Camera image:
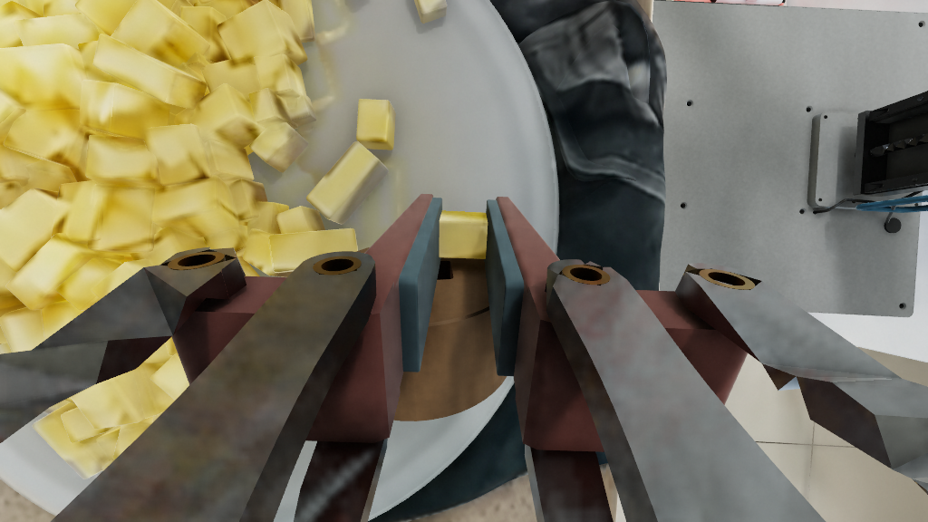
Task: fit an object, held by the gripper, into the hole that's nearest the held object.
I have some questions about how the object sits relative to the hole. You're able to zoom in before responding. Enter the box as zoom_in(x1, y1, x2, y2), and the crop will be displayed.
zoom_in(360, 80, 630, 350)
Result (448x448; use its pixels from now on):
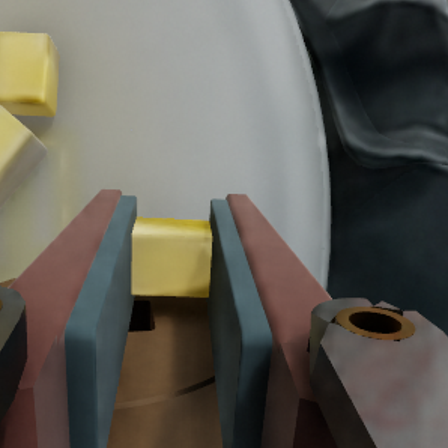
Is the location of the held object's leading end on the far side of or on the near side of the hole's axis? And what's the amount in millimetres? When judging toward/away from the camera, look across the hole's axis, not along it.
2.2 mm to the far side
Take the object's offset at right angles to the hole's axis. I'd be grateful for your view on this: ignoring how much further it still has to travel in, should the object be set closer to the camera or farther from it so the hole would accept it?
closer
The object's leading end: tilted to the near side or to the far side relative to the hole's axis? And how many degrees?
1 degree to the near side
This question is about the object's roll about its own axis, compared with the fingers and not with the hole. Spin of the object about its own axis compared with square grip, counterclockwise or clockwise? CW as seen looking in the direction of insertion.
Counterclockwise
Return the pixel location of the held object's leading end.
(165, 285)
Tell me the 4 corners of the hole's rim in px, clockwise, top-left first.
(45, 304), (150, 299), (156, 330), (38, 336)
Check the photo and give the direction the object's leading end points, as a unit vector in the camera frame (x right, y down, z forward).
[-0.08, 0.93, 0.37]
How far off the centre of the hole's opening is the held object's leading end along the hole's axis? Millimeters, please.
5.2 mm
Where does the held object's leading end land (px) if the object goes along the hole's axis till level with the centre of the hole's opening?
(165, 309)
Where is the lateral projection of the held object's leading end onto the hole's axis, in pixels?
(96, 291)
